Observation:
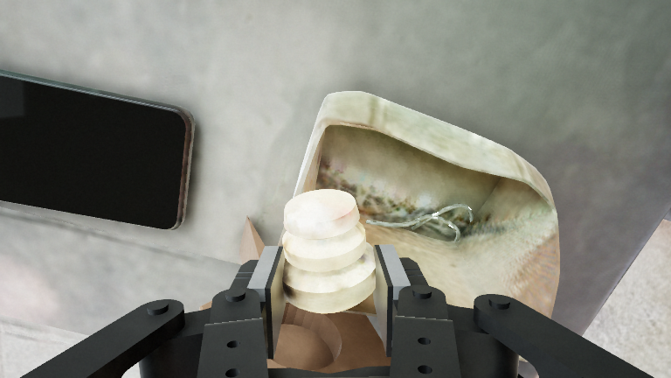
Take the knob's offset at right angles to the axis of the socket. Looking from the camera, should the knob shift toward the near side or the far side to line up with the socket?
Far side
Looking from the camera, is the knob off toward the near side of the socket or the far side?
Near side
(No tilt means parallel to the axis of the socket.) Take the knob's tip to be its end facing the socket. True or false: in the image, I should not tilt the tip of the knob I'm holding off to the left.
False
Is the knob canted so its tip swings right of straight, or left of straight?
Right
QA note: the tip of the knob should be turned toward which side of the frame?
Left
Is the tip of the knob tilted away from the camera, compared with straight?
Yes
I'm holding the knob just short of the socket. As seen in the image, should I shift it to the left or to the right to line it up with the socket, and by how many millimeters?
To the left, 6.6 mm
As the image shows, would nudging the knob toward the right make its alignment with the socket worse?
Yes
